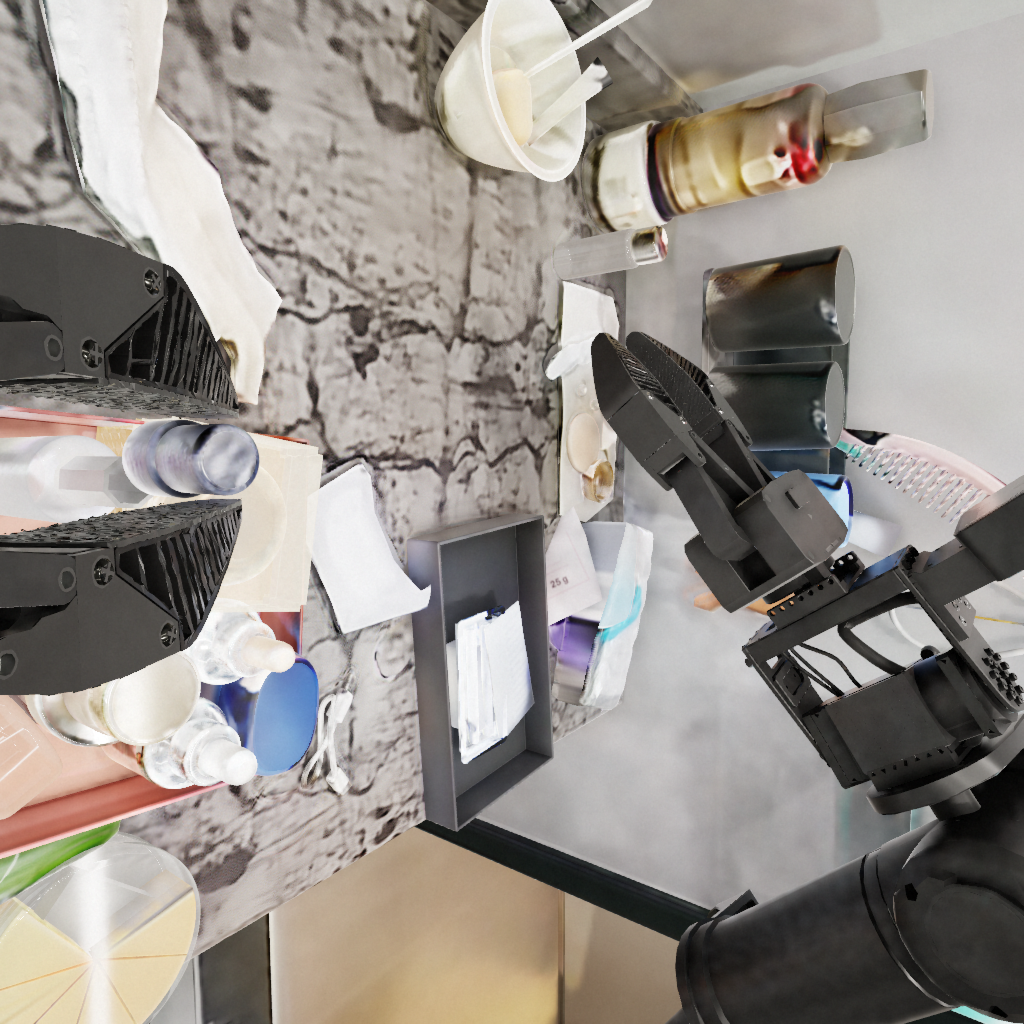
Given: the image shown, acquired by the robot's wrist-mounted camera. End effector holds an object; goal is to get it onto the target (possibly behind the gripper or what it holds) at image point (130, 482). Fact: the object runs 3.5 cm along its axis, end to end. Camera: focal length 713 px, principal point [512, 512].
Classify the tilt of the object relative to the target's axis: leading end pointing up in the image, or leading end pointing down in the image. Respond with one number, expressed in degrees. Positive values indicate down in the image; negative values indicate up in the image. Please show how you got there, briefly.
Leading end at [161, 458]
30 mm back along its center line: [219, 459]
If it were straight, that would be at [221, 458]
The difference has a component of 0.7 px down in the image
At about 3.96 px/mm, that's 0.7 / 3.96 = 0.2 mm
Its back end leans asin(0.2 / 30) = 0° that way
=> 0

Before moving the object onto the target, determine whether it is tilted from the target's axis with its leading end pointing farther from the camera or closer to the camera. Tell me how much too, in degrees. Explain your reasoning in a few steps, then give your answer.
Leading end at [161, 458]
30 mm back along its center line: [219, 459]
If it were straight, that would be at [221, 458]
The difference has a component of 2.3 px closer to the camera
At about 3.66 px/mm, that's 2.3 / 3.66 = 0.6 mm
Its back end leans asin(0.6 / 30) = 1° that way, so its leading end points farther from the camera
=> 1 degree farther

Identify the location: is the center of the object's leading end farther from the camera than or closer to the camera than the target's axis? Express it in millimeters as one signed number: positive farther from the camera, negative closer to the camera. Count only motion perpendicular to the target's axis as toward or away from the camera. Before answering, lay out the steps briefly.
Leading end at [161, 458], target at [130, 482]
Gap along the axis ≈ 21.7 mm
Pushed straight on, it lands at [124, 458]
Its miss has a component of 6.4 px closer to the camera
Scale that way ≈ 3.46 px/mm
Offset = 6.4 / 3.46 = 1.8 mm
=> -1.8

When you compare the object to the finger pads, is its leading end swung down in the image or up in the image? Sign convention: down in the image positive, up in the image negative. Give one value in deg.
0

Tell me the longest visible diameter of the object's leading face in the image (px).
77

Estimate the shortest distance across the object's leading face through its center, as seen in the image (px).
74
